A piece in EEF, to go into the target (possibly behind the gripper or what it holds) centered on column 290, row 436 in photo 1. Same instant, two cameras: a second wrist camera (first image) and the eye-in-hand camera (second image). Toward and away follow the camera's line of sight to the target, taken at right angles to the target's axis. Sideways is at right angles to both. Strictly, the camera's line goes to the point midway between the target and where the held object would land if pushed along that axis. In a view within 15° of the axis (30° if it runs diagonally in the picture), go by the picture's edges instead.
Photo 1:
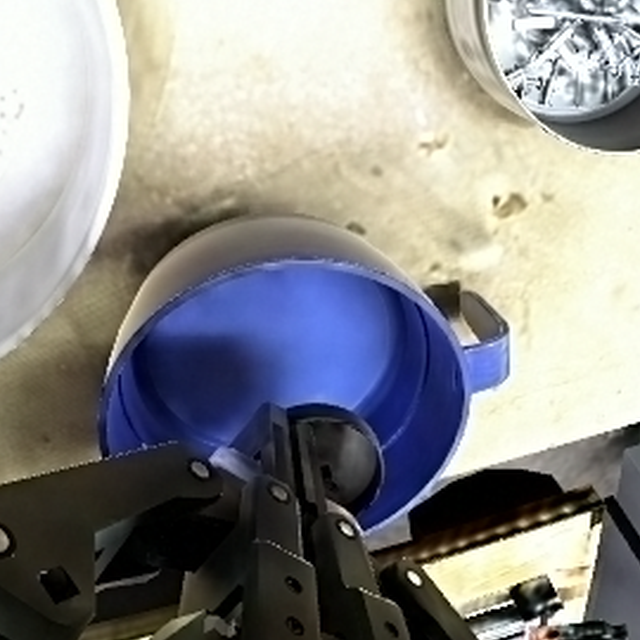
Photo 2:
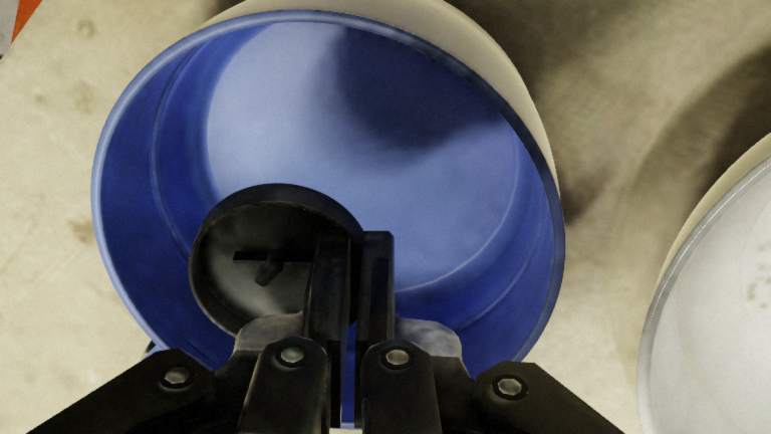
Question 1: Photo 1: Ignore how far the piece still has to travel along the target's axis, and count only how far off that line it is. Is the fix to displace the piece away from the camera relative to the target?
No
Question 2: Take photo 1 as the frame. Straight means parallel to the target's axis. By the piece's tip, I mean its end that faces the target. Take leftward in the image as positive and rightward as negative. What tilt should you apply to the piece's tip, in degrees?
4°
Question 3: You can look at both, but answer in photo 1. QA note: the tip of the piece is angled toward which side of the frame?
Right
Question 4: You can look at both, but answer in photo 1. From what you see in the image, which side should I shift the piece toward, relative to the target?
The left
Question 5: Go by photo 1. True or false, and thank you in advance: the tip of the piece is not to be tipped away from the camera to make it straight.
True
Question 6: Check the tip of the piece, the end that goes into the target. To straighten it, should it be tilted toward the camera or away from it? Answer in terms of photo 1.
Toward the camera
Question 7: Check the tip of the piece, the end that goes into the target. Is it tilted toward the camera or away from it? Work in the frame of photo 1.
Away from it
